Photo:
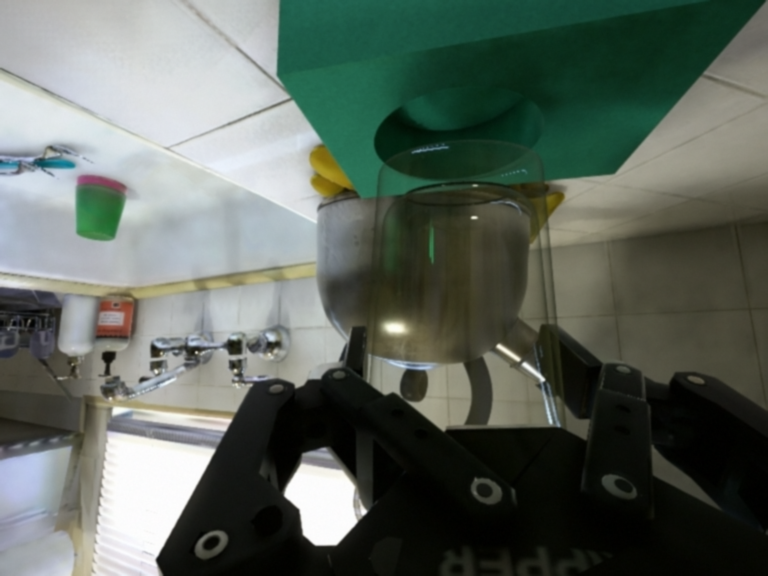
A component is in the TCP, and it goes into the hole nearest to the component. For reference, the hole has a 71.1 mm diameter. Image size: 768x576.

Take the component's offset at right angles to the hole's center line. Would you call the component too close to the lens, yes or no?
Yes
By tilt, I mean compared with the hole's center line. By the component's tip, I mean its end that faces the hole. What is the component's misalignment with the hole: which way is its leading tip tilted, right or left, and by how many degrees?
Right, 2 degrees
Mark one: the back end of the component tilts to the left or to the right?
left
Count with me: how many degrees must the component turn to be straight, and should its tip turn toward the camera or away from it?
11 degrees, away from the camera.
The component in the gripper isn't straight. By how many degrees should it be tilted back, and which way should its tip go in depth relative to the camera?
11°, tip away from the camera
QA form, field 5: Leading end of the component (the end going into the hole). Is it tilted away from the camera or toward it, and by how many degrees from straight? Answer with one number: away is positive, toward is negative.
-11°
